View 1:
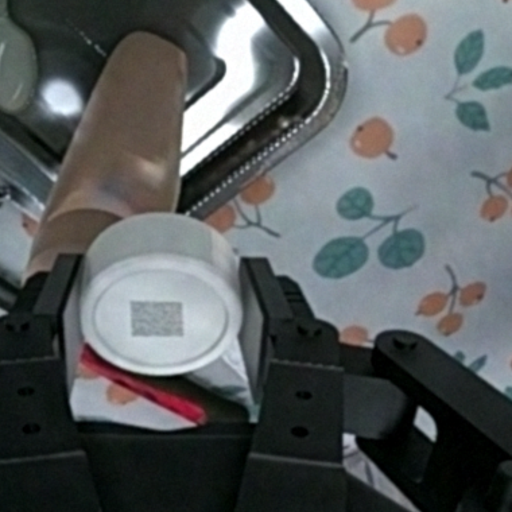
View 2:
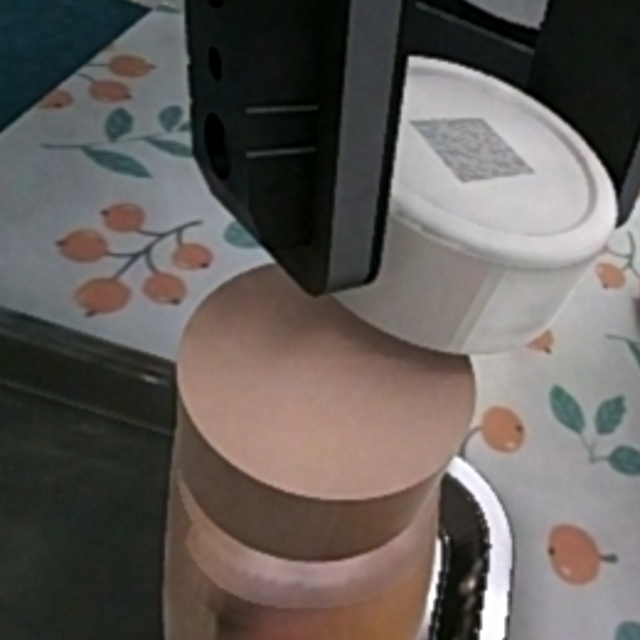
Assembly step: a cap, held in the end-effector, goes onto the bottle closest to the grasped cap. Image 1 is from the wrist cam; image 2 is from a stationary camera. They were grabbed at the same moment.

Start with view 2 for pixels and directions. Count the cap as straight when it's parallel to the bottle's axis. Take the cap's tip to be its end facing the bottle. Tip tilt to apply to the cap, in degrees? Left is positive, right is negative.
-2.9°
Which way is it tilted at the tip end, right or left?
left
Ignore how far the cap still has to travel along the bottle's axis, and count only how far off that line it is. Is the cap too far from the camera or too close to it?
Too far from the camera, by 23.9 mm.
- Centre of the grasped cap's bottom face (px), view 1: [160, 275]
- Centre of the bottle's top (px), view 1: [83, 296]
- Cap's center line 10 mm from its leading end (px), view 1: [160, 300]
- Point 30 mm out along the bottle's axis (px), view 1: [66, 374]
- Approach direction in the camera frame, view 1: [0.01, -0.56, 0.83]
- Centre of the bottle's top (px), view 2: [337, 363]
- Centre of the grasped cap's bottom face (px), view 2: [435, 244]
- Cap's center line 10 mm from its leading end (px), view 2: [459, 192]
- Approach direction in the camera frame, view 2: [-0.31, 0.62, 0.72]
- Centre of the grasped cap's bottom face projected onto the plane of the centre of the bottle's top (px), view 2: [428, 262]
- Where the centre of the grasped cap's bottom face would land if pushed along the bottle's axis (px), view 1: [161, 267]
